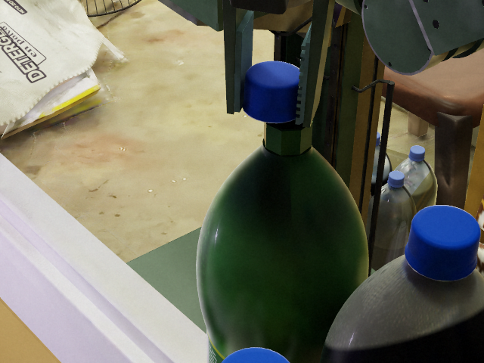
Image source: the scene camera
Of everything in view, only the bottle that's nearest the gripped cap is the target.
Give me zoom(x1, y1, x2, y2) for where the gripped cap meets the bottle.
zoom(190, 50, 350, 210)
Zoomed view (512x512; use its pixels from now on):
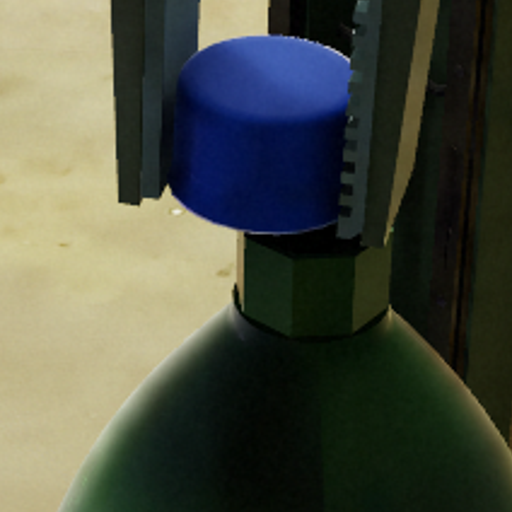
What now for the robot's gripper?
Shift the gripped cap 8 mm right and 1 mm to the near side. Then guide it straight on.
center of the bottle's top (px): x=315, y=215
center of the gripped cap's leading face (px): x=266, y=179
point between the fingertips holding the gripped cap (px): x=267, y=180
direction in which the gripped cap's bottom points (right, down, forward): [-0.03, 0.80, 0.60]
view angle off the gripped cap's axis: 58 degrees
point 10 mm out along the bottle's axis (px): x=317, y=162
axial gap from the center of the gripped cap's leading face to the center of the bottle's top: 6 mm
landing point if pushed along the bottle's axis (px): x=265, y=210
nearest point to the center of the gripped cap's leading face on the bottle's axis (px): x=316, y=184
